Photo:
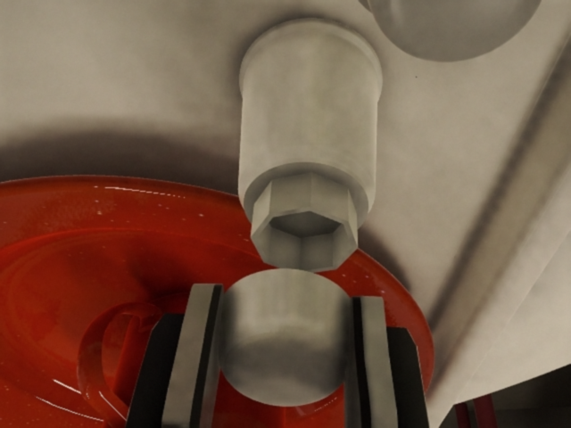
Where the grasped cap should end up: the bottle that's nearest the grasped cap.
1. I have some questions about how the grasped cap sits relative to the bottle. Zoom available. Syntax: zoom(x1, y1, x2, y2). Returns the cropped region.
zoom(150, 150, 410, 410)
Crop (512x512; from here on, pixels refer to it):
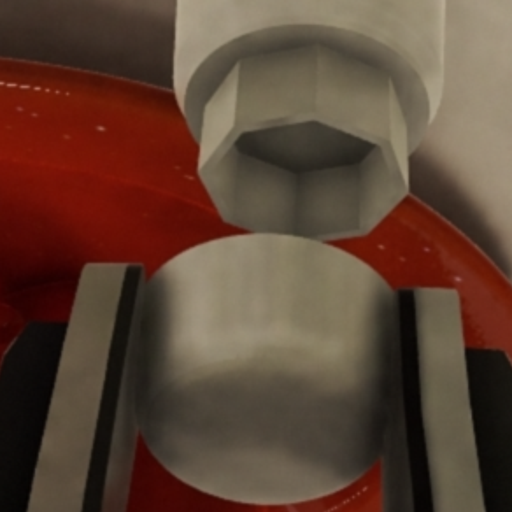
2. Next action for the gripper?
Swing the grasped cap's rear end 9 deg away from the camera, pivoting on its leading end. Shift the grasped cap 3.3 mm right and 6.3 mm towards the camera. Then guide it straight on.
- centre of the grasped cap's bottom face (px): (269, 330)
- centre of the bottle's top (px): (303, 183)
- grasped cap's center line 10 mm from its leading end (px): (265, 398)
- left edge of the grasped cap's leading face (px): (134, 324)
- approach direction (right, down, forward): [0.05, -0.74, 0.67]
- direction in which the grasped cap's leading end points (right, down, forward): [0.04, -0.63, 0.77]
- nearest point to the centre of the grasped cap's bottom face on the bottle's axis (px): (299, 302)
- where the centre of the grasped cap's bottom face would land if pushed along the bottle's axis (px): (275, 213)
